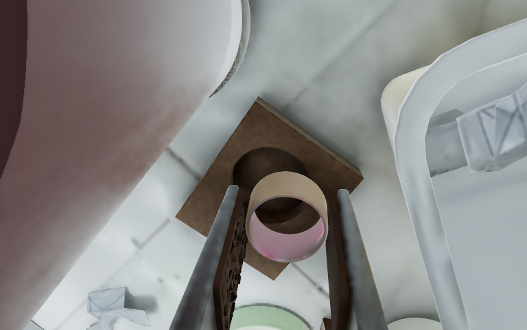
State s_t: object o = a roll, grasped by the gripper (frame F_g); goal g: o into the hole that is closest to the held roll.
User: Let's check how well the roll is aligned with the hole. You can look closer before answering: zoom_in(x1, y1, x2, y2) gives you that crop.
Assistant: zoom_in(180, 80, 420, 320)
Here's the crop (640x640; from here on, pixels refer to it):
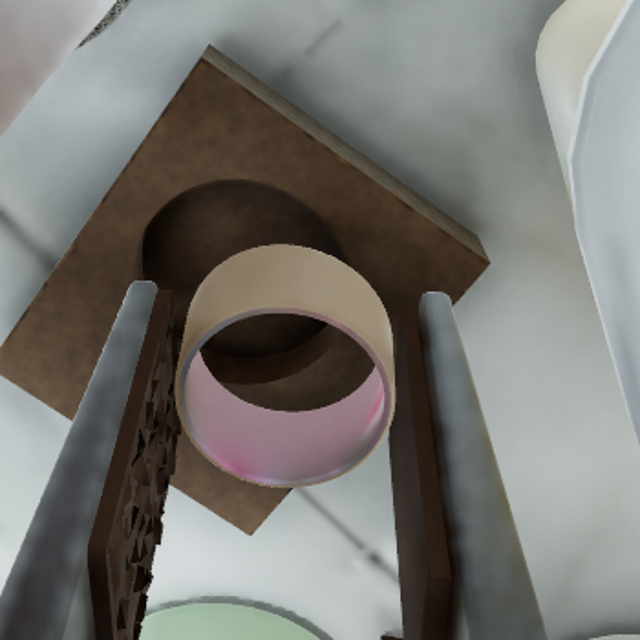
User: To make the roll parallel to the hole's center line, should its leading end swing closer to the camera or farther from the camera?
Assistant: Farther
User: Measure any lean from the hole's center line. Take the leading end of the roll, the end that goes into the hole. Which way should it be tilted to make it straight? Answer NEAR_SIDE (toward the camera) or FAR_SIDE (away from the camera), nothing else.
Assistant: FAR_SIDE
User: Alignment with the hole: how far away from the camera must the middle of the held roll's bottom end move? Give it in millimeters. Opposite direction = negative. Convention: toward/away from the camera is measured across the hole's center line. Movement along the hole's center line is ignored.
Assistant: -1
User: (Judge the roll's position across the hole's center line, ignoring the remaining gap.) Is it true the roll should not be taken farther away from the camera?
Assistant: Yes
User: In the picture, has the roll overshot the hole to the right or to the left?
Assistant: It has overshot to the right.
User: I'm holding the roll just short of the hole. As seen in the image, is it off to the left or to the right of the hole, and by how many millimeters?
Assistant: To the right, 8 mm
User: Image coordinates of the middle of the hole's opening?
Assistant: (241, 285)
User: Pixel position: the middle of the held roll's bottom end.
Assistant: (289, 335)
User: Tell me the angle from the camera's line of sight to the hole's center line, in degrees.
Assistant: 23°
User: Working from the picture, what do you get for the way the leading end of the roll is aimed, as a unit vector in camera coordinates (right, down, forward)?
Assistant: [0.09, -0.44, 0.89]
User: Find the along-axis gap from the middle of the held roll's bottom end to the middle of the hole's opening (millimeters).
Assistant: 14 mm
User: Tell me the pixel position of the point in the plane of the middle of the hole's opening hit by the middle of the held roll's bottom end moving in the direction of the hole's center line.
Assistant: (291, 298)
